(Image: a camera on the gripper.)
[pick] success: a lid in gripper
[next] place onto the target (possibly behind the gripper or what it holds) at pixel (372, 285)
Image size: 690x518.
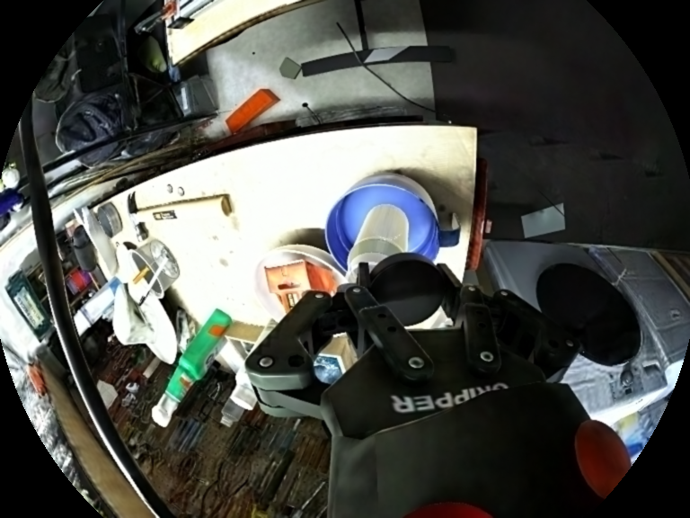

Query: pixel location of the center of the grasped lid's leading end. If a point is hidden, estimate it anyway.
[404, 287]
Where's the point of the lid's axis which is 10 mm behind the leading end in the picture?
[406, 295]
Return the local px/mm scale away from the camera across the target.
1.1
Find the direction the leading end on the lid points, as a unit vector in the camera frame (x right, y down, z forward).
[0.05, -0.42, 0.90]
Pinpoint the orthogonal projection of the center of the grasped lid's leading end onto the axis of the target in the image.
[369, 294]
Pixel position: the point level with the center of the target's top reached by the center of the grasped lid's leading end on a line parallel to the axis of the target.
[404, 278]
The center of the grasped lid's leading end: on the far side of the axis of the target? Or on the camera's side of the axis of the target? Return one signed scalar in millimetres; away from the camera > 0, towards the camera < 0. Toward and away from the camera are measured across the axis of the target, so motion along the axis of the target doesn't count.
-11.1
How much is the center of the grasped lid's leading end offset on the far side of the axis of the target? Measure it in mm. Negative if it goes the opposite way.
-11.1
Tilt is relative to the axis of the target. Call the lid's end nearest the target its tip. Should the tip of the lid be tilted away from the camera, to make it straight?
No
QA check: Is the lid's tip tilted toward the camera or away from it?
The tip is tilted 10° away from the camera.
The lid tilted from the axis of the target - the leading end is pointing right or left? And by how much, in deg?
left, 11°
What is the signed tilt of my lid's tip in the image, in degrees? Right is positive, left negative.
-11°
